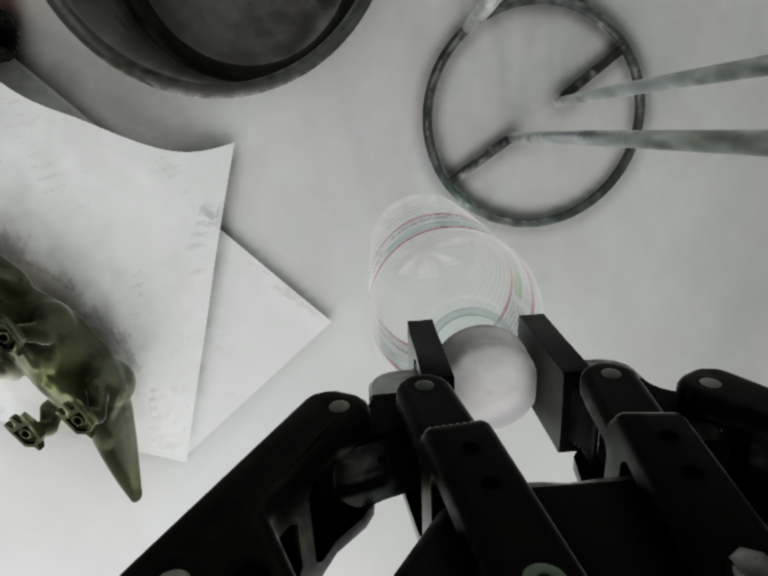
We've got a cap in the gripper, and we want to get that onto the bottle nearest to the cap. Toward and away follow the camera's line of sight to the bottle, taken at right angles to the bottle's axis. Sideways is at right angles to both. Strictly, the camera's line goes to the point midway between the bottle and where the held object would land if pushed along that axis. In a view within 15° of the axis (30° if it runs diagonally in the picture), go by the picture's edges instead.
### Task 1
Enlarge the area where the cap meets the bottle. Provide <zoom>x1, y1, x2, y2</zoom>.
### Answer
<zoom>390, 250, 590, 450</zoom>
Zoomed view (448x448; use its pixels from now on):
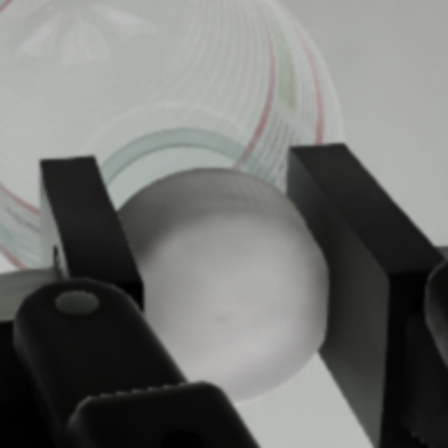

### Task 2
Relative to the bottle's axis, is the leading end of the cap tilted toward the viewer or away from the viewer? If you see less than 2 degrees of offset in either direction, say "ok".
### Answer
toward

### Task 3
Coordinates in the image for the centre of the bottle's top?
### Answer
(181, 232)

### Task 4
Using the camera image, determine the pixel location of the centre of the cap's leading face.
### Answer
(202, 268)

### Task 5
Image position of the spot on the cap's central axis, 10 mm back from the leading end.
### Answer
(220, 309)

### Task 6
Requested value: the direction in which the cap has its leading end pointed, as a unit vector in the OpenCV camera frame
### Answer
[-0.06, -0.34, 0.94]

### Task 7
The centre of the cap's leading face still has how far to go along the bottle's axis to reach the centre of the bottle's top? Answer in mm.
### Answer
12.9 mm
